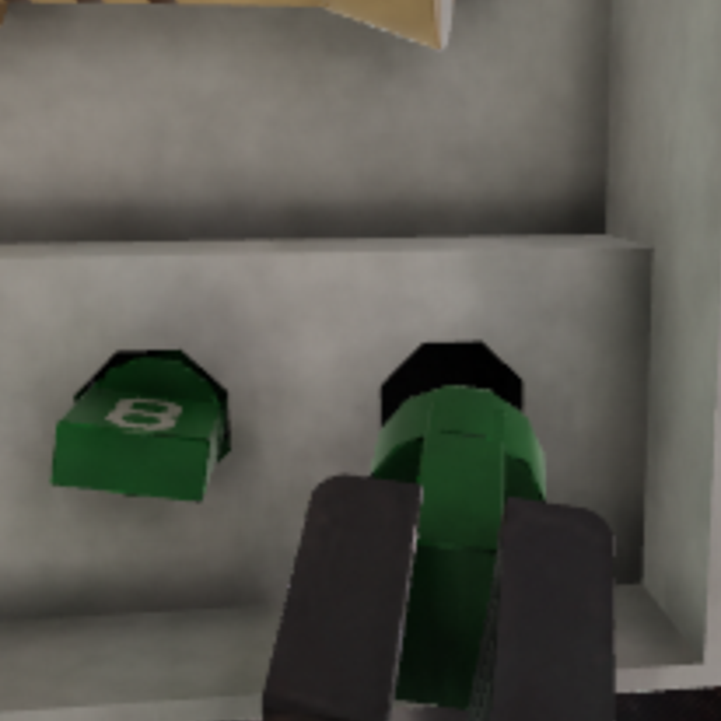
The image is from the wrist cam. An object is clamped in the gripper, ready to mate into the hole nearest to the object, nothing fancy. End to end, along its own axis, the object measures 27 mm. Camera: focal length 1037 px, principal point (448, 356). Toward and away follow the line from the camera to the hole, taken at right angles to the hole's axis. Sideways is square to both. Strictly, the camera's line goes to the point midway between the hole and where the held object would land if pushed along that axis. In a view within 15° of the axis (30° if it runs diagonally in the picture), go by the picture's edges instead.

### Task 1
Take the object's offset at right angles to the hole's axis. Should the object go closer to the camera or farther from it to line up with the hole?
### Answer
Farther

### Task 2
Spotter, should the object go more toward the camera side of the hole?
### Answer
No

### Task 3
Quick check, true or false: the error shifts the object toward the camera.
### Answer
True

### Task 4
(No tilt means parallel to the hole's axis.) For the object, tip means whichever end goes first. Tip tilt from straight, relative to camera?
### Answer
8° toward the camera.

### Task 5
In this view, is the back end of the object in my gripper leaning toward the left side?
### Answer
Yes

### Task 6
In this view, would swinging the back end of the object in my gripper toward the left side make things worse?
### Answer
Yes

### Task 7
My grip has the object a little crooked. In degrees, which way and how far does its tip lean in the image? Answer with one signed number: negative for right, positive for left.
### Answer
-16°

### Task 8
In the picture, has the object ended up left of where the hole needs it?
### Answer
Yes

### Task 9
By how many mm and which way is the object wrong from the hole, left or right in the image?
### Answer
1 mm left
